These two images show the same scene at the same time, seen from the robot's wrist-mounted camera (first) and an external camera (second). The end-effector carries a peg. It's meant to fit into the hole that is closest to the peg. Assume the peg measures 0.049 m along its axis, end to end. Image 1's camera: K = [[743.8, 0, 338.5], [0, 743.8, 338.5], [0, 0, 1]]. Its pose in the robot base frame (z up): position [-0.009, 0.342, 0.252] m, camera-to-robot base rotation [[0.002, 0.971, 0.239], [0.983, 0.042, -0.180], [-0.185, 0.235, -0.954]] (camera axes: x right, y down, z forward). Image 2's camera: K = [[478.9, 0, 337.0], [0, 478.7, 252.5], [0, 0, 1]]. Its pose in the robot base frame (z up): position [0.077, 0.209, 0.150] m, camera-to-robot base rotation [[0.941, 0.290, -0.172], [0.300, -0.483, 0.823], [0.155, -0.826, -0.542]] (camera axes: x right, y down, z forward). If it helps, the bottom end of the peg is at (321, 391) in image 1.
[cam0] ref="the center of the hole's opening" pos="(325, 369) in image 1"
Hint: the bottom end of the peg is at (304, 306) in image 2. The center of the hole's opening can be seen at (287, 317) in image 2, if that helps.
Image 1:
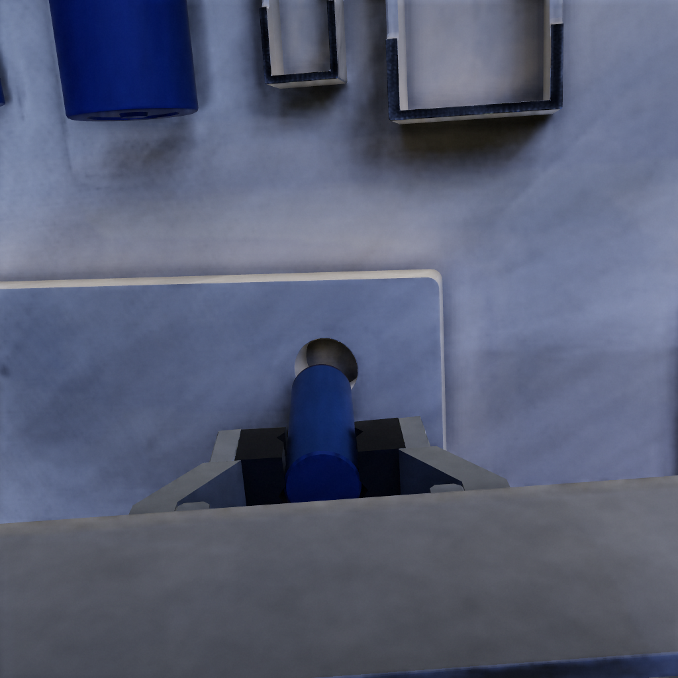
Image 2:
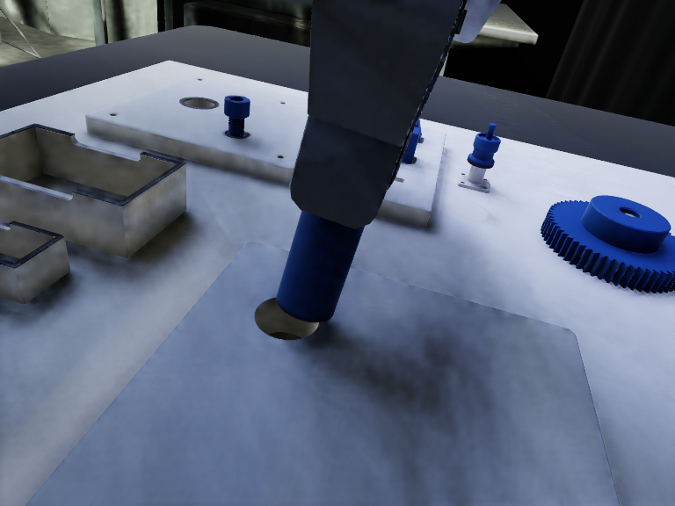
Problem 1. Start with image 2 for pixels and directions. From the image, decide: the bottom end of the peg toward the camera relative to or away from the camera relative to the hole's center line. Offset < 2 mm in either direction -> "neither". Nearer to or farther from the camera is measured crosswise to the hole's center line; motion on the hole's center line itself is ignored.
neither
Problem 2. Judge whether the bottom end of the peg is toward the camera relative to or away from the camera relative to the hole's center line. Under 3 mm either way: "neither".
neither
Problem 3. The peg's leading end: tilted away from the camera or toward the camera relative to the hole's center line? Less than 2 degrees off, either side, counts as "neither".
Toward
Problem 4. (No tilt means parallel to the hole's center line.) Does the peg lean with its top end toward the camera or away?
away
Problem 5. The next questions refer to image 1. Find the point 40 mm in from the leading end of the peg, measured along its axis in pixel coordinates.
(322, 464)
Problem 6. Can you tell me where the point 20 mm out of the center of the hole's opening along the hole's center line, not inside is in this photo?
(309, 392)
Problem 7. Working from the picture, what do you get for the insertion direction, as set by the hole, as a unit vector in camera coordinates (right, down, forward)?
[0.18, -0.23, 0.95]
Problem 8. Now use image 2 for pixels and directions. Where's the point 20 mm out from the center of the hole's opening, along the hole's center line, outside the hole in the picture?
(295, 256)
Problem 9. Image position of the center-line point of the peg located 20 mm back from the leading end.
(326, 238)
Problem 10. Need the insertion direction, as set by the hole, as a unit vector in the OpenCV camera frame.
[-0.16, 0.83, 0.54]
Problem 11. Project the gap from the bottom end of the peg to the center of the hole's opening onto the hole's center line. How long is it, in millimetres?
6 mm
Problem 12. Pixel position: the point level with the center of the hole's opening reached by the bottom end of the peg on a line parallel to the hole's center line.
(302, 322)
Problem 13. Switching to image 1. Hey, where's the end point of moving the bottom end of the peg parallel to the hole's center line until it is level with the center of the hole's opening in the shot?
(325, 385)
